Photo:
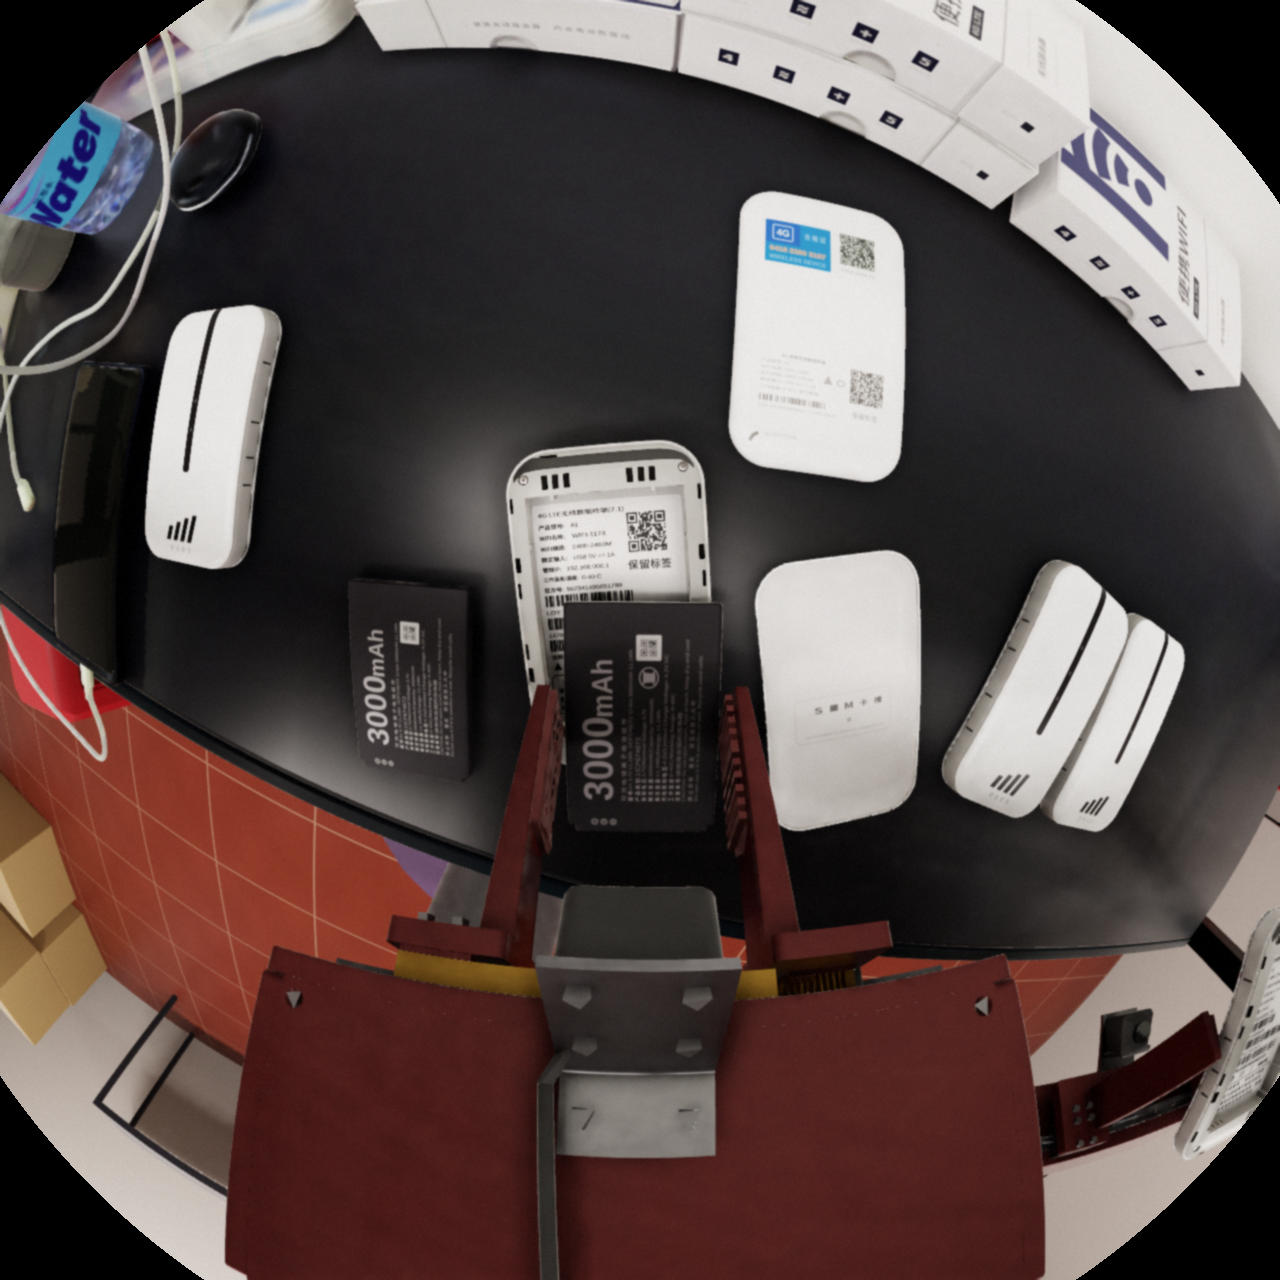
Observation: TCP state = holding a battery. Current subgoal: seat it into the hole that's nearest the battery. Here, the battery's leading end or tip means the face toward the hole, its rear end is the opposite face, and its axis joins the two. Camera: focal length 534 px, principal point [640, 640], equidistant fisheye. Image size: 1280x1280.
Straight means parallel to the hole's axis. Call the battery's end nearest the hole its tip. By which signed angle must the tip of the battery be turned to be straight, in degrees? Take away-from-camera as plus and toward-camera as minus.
-7°
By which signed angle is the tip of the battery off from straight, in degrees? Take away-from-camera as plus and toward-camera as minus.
+7°
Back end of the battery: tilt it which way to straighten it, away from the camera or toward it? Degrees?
Away from the camera, 7°
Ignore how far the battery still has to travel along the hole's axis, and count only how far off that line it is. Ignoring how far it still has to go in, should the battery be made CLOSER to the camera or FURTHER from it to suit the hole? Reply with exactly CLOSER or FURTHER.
CLOSER
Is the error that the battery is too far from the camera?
Yes
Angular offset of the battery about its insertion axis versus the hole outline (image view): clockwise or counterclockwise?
clockwise
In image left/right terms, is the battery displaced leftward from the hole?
No
